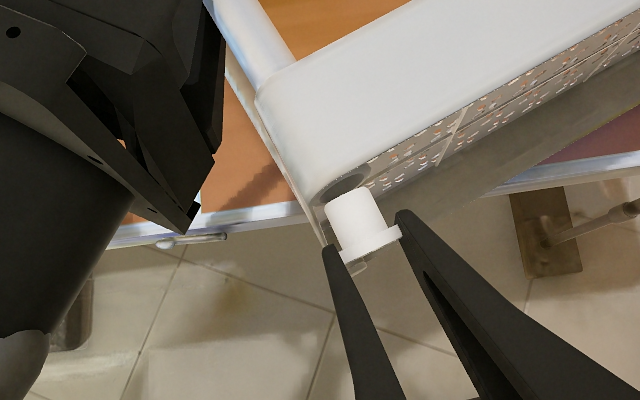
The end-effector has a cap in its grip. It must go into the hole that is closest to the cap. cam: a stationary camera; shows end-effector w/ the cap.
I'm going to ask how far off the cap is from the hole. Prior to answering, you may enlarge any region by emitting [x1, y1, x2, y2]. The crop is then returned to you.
[280, 140, 410, 270]
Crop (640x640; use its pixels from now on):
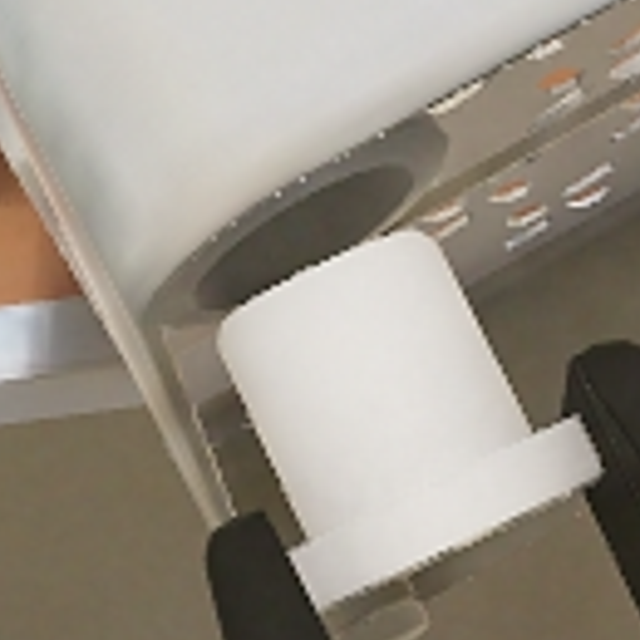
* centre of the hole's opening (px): [304, 237]
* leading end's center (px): [319, 279]
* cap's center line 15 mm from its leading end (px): [442, 533]
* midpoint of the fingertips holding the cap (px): [414, 460]
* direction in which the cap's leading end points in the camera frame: [-0.43, -0.89, 0.14]
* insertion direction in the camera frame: [-0.49, -0.83, 0.26]
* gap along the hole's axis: 2.6 mm
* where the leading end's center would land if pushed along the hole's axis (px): [295, 240]
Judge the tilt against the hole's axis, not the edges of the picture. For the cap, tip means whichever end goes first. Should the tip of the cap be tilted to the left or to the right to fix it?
The tip should be tilted to the left.
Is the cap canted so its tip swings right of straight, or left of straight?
Right
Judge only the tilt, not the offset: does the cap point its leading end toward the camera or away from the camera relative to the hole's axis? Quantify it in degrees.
toward, 7°
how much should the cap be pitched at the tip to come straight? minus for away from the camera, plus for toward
-7°
